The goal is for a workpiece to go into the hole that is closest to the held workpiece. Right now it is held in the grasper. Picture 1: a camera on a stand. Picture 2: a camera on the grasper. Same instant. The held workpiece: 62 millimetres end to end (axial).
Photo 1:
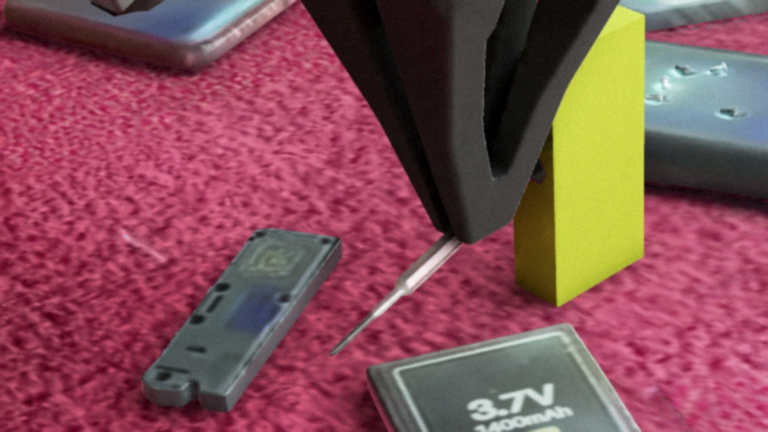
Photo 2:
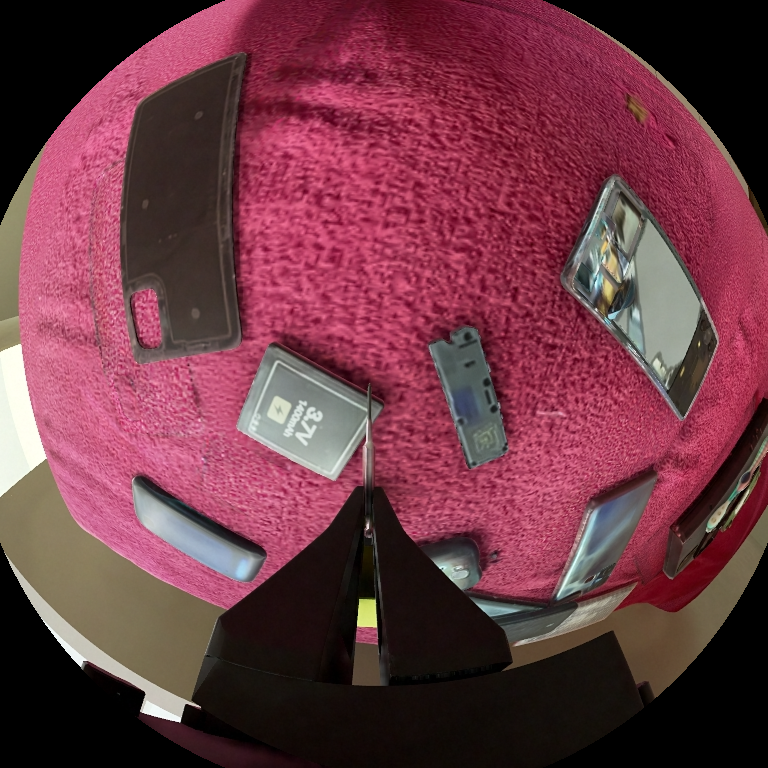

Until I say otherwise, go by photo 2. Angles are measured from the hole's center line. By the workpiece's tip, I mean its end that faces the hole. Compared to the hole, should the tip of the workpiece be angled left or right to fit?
Left.

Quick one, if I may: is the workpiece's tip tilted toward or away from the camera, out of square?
Toward

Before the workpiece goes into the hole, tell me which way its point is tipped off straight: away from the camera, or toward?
Toward
